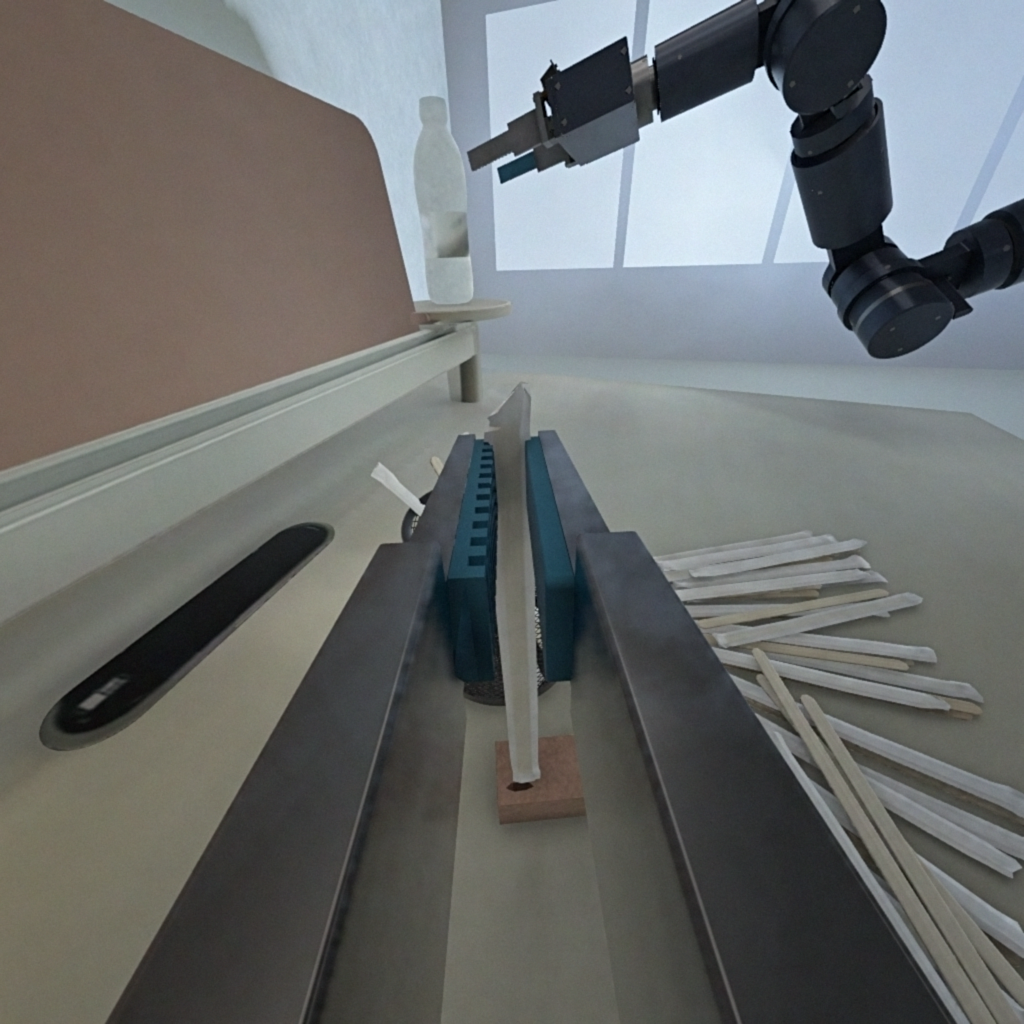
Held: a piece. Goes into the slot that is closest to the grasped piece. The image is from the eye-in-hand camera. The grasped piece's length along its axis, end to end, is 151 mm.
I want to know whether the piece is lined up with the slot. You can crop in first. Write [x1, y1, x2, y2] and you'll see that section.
[440, 680, 600, 840]
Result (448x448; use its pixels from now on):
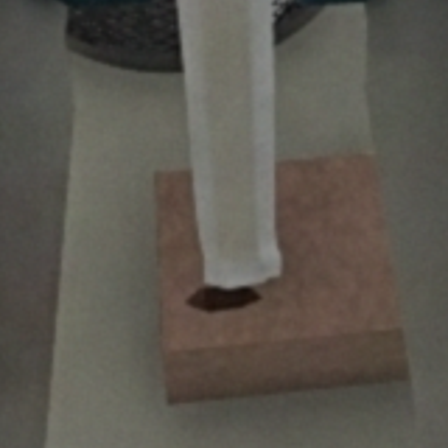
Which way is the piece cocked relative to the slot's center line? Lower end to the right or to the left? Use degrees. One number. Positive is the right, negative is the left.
1
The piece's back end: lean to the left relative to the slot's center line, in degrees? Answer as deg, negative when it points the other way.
1
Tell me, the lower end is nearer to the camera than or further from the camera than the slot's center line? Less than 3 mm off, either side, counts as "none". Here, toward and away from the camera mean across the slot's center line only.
Nearer
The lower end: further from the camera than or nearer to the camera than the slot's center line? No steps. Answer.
Nearer
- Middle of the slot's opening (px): (224,297)
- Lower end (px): (242,278)
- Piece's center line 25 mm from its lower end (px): (237,180)
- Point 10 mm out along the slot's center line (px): (222,264)
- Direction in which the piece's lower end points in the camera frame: [0.04, 0.84, 0.54]
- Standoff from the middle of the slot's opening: 17.4 mm
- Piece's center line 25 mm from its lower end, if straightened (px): (240,179)
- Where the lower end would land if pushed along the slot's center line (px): (243,337)
